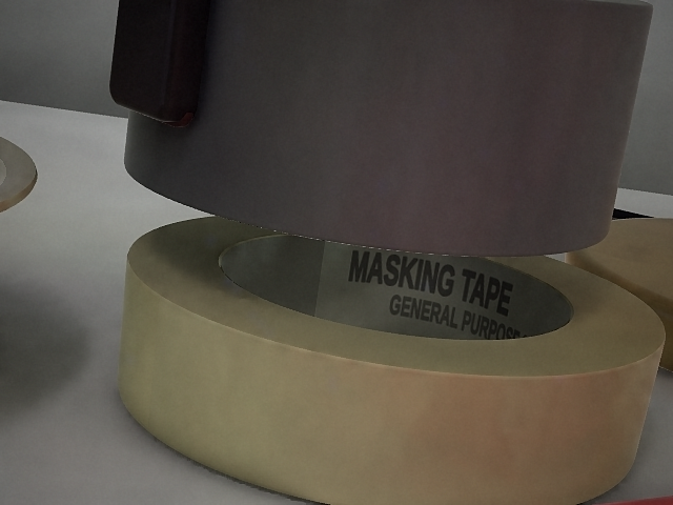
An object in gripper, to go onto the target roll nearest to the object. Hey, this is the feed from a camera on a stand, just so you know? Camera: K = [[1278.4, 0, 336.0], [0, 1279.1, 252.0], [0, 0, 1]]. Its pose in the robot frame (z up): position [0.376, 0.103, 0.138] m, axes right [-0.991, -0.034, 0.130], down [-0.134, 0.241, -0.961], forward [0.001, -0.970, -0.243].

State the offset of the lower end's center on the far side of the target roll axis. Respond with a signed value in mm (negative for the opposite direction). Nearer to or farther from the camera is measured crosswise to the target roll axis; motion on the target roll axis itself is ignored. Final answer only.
4.3

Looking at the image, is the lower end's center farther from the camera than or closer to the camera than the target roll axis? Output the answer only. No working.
farther

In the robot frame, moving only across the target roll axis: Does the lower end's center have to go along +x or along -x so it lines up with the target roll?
-x

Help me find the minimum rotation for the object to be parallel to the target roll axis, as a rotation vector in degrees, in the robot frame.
[0, 0, 0]

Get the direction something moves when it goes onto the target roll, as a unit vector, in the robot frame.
[0.00, 0.00, -1.00]
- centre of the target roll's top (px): (396, 278)
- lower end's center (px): (366, 190)
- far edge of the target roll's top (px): (400, 221)
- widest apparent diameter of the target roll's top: 545 px
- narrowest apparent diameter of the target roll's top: 142 px
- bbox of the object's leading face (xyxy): [123, 139, 608, 258]
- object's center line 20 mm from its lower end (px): (380, 97)
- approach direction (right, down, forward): [-0.13, 0.96, 0.24]
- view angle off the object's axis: 79°
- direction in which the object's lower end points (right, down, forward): [-0.14, 0.96, 0.25]
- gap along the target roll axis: 17.3 mm
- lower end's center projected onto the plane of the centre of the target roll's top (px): (356, 267)
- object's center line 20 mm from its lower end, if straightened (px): (379, 97)
